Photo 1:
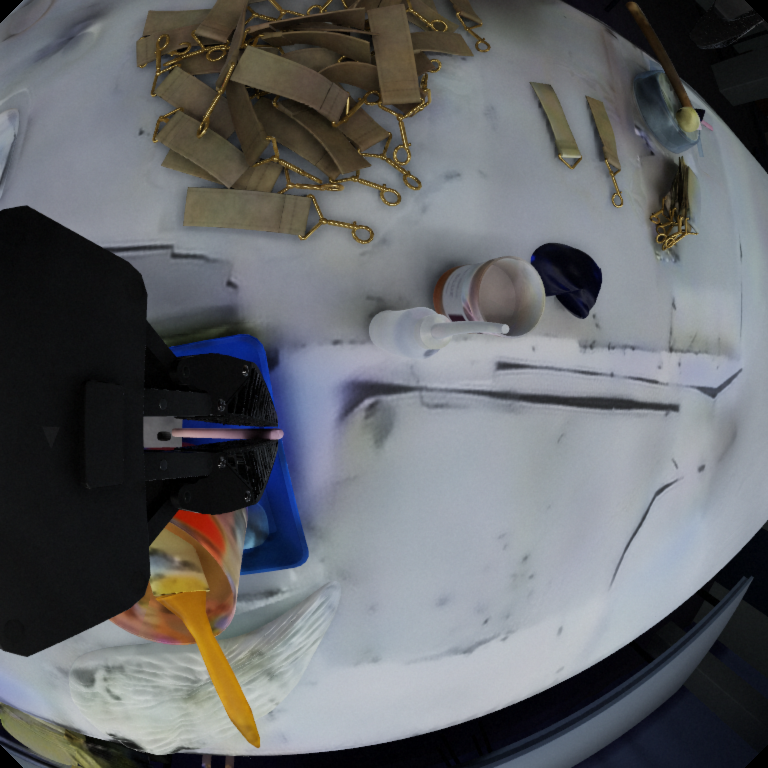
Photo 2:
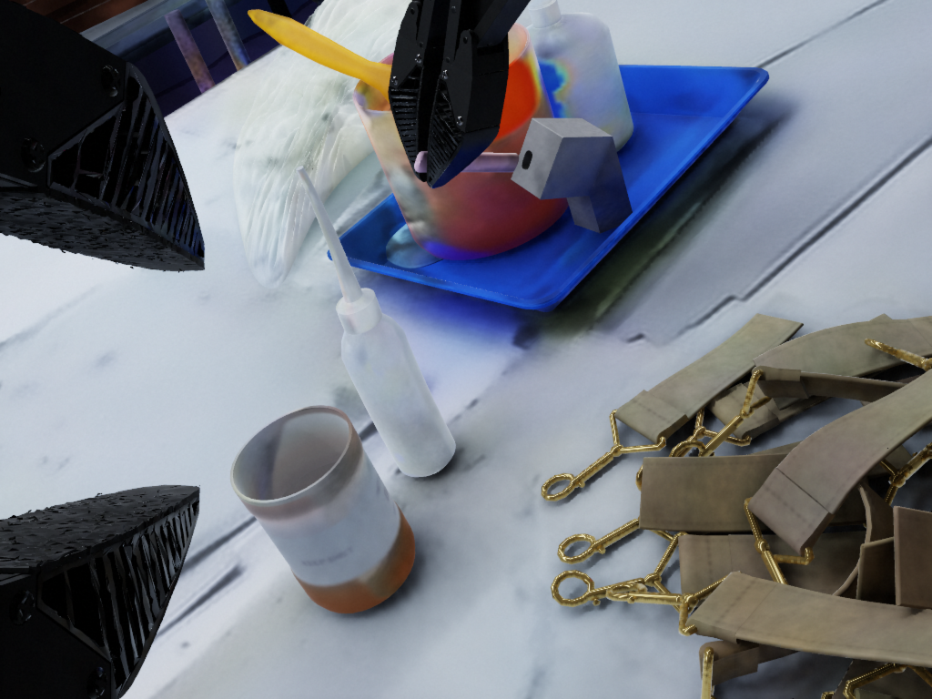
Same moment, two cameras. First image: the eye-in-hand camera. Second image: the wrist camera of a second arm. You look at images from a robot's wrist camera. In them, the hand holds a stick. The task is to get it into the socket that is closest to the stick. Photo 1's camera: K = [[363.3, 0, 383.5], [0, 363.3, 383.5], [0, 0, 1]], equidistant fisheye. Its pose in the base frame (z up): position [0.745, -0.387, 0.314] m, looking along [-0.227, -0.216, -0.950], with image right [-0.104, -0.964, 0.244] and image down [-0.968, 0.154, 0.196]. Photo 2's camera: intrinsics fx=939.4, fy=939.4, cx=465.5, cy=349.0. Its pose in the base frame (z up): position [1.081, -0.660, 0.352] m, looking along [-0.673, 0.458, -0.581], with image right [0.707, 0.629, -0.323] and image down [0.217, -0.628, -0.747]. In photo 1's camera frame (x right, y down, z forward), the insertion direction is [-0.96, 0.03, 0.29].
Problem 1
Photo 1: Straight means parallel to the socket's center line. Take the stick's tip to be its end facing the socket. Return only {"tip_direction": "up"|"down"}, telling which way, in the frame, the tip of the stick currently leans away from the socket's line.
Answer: {"tip_direction": "down"}

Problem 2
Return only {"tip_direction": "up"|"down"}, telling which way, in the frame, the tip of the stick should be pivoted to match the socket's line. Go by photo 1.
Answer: {"tip_direction": "up"}

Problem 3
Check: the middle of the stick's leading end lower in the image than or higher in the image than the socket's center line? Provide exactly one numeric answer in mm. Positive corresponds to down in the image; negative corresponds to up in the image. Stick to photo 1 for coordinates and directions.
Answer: -3

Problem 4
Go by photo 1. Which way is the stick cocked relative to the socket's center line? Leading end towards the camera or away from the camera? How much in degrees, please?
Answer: Away, 3°
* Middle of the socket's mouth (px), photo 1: (164, 436)
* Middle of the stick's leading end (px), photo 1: (177, 432)
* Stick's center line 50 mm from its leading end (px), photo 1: (228, 433)
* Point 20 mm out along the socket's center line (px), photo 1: (182, 437)
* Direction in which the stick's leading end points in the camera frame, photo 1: [-0.94, 0.07, 0.34]
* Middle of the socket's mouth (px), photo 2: (527, 160)
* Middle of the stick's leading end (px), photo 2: (515, 162)
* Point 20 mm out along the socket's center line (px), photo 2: (506, 161)
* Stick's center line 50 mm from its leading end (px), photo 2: (461, 162)
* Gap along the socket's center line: 15 mm
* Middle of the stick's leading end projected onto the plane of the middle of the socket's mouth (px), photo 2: (530, 162)
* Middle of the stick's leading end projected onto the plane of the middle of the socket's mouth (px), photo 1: (163, 431)

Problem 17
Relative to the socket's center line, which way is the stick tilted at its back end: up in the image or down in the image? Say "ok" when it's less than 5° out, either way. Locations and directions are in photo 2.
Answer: ok

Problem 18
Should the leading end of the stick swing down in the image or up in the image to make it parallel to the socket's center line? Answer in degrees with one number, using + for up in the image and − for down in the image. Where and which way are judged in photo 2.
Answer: 2
